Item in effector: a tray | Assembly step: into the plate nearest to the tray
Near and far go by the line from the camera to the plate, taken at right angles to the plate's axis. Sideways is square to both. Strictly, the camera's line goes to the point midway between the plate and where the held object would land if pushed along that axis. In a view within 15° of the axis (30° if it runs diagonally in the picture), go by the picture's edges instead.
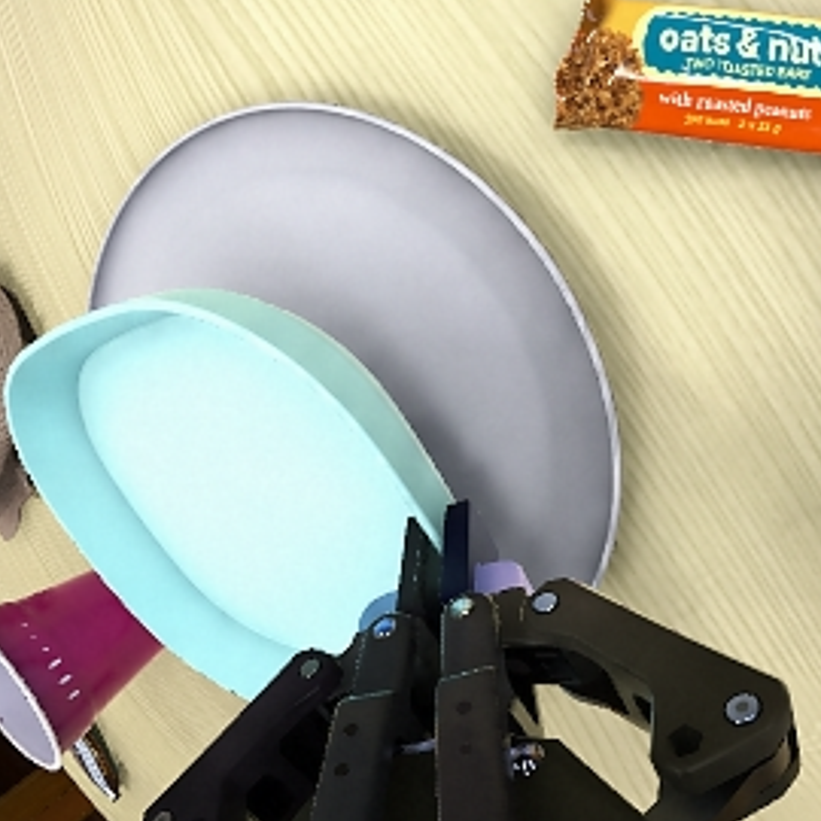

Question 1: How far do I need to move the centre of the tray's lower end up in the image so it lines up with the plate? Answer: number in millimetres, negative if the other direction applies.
+16.2
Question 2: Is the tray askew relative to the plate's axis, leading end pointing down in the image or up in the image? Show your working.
Leading end at (267,508)
30 mm back along its center line: (221,565)
If it were straight, that would be at (213,545)
The difference has a component of 22.2 px down in the image
At about 3.05 px/mm, that's 22.2 / 3.05 = 7.3 mm
Its rear end leans asin(7.3 / 30) = 14° that way, so its leading end points up in the image
Answer: up
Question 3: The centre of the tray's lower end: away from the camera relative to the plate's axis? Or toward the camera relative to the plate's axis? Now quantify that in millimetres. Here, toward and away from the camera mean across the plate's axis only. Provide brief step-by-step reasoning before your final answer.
Leading end at (267,508), plate at (289,442)
Gap along the axis ≈ 34.7 mm
Pushed straight in, it lands at (320,471)
Its miss has a component of 10.3 px toward the camera
Scale that way ≈ 1.8 px/mm
Offset = 10.3 / 1.8 = 5.7 mm
Answer: toward, 5.7 mm
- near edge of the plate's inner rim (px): (548,268)
